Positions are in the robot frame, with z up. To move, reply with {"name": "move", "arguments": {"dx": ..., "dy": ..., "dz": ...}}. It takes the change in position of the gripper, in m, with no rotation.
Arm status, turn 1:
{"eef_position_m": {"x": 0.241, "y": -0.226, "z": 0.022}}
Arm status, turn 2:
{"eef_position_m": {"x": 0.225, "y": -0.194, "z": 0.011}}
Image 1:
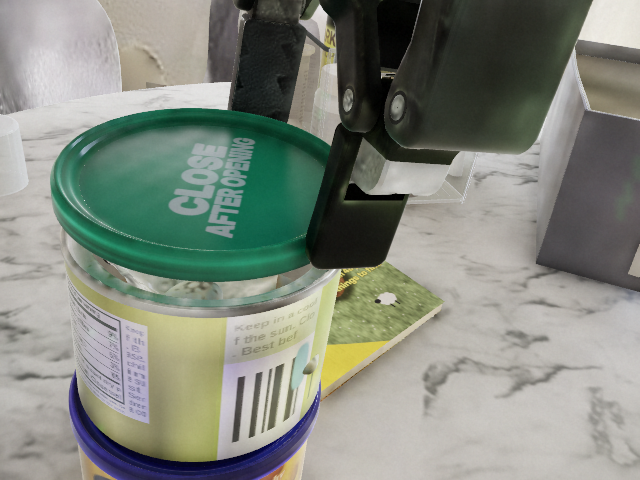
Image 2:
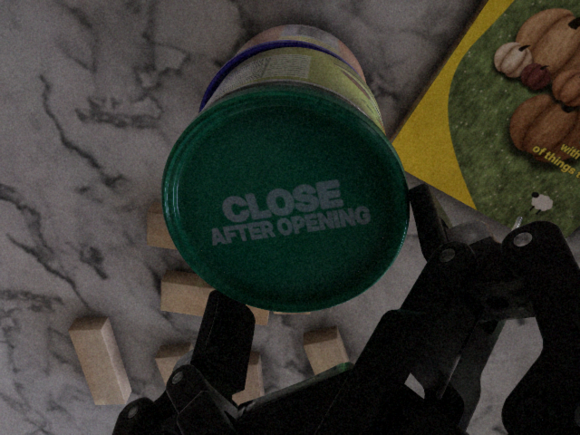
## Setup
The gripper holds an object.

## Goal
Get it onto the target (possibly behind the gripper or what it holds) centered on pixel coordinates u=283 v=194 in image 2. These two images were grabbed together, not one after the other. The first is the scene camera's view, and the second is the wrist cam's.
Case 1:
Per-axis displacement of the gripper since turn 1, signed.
{"x": -0.016, "y": 0.032, "z": -0.011}

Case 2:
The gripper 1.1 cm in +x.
{"name": "move", "arguments": {"dx": 0.011, "dy": 0.000, "dz": 0.000}}

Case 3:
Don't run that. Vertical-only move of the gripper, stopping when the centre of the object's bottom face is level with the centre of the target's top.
{"name": "move", "arguments": {"dx": 0.000, "dy": 0.000, "dz": -0.011}}
